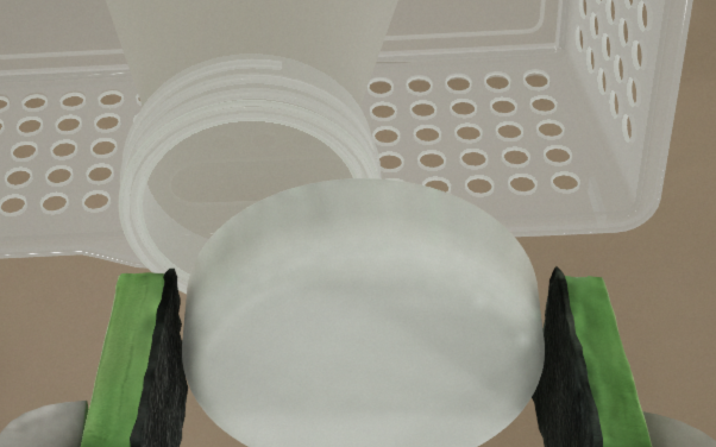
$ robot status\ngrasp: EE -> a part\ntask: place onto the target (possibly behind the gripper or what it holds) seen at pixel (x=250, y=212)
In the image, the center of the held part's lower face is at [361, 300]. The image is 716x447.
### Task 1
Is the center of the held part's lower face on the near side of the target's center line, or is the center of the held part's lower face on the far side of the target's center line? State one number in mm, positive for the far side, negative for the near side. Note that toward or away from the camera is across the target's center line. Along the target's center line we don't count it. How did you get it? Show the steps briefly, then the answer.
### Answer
Leading end at [361, 300], target at [250, 212]
Gap along the axis ≈ 28.6 mm
Pushed straight on, it lands at [350, 184]
Its miss has a component of 24.0 px to the near side
Scale that way ≈ 4.58 px/mm
Offset = 24.0 / 4.58 = 5.2 mm
So: -5.2
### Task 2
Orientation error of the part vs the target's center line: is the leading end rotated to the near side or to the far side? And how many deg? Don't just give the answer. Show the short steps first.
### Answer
Leading end at [361, 300]
10 mm back along its center line: [362, 352]
If it were straight, that would be at [366, 347]
The difference has a component of 5.1 px to the far side
At about 4.89 px/mm, that's 5.1 / 4.89 = 1.0 mm
Its tail end leans asin(1.0 / 10) = 6° that way, so its leading end points to the near side
So: 6° to the near side
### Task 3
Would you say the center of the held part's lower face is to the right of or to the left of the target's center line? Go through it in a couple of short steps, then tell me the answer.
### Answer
Leading end at [361, 300], target at [250, 212]
Gap along the axis ≈ 28.6 mm
Pushed straight on, it lands at [350, 184]
Its miss has a component of 101.1 px right
Scale that way ≈ 5.87 px/mm
Offset = 101.1 / 5.87 = 17.2 mm
So: Right
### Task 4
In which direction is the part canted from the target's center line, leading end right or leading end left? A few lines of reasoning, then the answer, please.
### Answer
Leading end at [361, 300]
10 mm back along its center line: [362, 352]
If it were straight, that would be at [366, 347]
The difference has a component of 3.9 px left
At about 6.86 px/mm, that's 3.9 / 6.86 = 0.6 mm
Its tail end leans asin(0.6 / 10) = 3° that way, so its leading end points right
So: Right
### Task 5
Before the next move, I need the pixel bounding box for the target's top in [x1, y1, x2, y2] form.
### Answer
[118, 103, 384, 309]
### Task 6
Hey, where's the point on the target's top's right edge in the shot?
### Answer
[384, 206]
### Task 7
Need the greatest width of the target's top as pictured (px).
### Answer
266
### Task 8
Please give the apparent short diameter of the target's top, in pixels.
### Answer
206
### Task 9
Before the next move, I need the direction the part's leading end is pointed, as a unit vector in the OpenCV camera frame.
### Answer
[0.01, -0.66, 0.75]
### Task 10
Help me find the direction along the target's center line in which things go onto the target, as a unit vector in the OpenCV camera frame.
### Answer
[-0.04, -0.58, 0.81]
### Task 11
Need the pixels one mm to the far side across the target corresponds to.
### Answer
4.5
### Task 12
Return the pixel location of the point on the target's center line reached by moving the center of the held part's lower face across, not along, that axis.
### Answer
[250, 330]
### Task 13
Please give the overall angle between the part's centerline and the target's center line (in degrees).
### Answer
7
